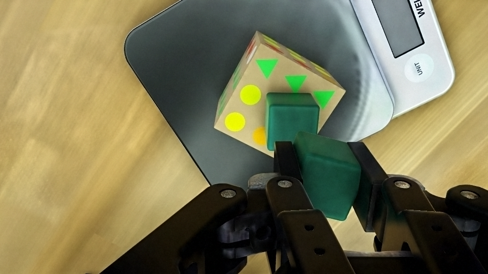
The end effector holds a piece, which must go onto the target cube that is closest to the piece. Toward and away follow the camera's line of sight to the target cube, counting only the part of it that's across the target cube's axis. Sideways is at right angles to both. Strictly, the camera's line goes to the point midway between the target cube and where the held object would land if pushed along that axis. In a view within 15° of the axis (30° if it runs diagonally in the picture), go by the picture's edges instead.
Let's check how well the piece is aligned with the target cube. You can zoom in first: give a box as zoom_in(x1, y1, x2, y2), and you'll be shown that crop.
zoom_in(200, 60, 360, 220)
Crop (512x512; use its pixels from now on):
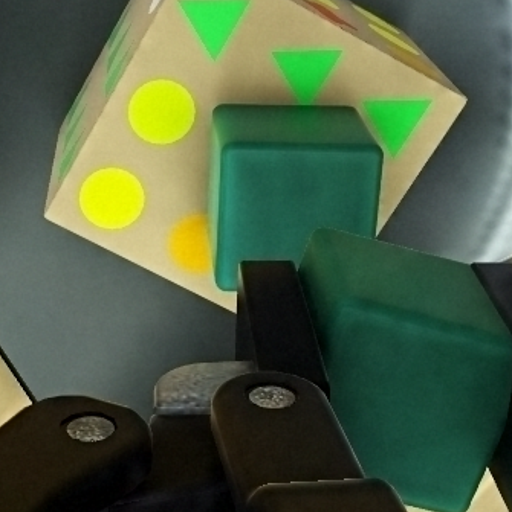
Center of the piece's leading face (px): (370, 323)
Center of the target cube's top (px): (298, 223)
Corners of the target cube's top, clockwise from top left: (223, 146), (385, 149), (370, 296), (216, 294)
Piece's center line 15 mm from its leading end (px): (390, 375)
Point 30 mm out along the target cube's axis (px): (326, 303)
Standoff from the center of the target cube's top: 26.8 mm
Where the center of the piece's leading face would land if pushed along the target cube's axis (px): (340, 250)
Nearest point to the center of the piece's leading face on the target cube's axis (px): (323, 293)
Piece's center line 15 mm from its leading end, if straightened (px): (391, 374)
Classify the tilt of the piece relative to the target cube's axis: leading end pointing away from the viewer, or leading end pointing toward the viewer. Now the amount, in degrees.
0 deg
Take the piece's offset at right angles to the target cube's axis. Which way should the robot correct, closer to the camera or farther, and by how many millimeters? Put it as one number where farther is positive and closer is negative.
-7.0 mm
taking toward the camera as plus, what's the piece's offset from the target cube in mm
-7.0 mm
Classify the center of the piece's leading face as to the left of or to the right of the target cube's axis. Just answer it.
Right
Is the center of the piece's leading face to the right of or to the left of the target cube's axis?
Right
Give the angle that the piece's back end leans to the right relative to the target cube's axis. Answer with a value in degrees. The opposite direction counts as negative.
-1
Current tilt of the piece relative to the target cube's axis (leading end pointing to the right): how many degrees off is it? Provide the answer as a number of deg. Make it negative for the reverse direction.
1
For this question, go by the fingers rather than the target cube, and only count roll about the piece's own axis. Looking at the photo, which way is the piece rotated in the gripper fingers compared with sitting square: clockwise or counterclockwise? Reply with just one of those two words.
clockwise
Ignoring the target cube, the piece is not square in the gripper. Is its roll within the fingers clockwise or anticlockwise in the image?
Clockwise
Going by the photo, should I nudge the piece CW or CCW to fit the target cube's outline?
Nudge it 14° CCW.
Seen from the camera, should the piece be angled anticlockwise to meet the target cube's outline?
Yes
